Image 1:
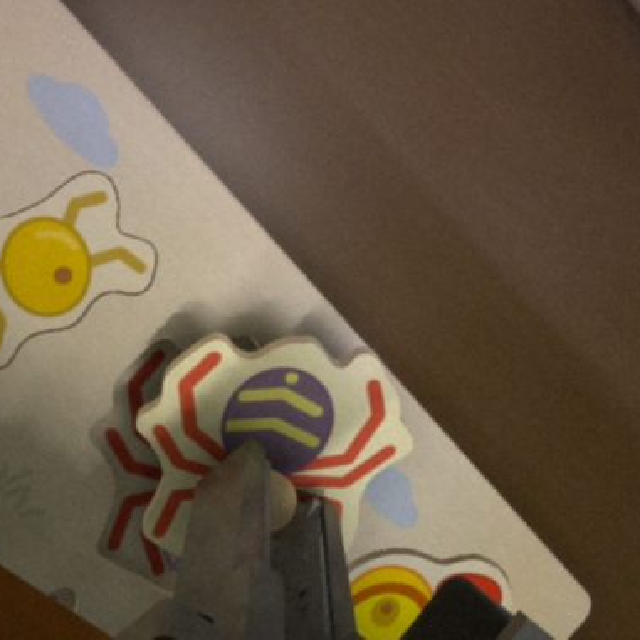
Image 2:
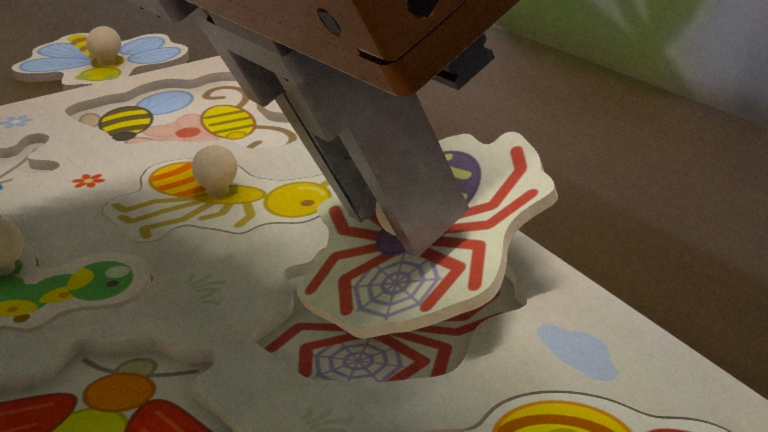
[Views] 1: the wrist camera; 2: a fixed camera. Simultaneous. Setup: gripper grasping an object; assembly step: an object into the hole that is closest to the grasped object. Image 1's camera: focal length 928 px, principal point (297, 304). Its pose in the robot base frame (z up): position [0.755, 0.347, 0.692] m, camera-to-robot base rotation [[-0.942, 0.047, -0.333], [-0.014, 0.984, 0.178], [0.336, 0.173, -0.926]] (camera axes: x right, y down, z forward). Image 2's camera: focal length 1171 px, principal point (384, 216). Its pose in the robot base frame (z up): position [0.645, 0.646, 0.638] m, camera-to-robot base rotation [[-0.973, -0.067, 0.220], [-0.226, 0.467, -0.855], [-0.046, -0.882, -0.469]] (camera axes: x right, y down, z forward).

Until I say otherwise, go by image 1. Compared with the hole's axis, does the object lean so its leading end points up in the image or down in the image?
up
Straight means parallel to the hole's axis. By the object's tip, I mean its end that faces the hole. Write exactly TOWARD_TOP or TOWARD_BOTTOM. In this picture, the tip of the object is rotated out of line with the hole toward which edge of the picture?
TOWARD_TOP
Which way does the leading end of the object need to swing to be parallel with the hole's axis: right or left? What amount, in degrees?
14° left
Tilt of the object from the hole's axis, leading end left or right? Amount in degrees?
14° right
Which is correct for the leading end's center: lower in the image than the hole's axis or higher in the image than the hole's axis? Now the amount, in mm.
6.8 mm higher
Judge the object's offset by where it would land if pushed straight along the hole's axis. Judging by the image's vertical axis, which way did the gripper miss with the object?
Up
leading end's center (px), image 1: (270, 455)
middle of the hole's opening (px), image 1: (217, 464)
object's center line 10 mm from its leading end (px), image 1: (273, 482)
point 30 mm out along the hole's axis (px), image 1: (255, 513)
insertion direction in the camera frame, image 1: [-0.34, -0.17, 0.93]
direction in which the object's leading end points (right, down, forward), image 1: [-0.08, -0.43, 0.90]
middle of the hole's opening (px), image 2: (391, 302)
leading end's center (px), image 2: (427, 230)
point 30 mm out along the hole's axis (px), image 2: (385, 187)
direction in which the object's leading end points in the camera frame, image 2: [0.34, 0.72, 0.61]
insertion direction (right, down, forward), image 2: [0.05, 0.88, 0.47]
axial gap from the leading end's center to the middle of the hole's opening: 16.1 mm
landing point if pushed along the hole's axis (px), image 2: (429, 290)
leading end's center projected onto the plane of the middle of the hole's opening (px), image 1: (249, 433)
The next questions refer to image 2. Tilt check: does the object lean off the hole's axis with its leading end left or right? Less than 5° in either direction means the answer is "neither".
right
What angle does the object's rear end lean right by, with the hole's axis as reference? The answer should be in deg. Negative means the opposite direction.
-17
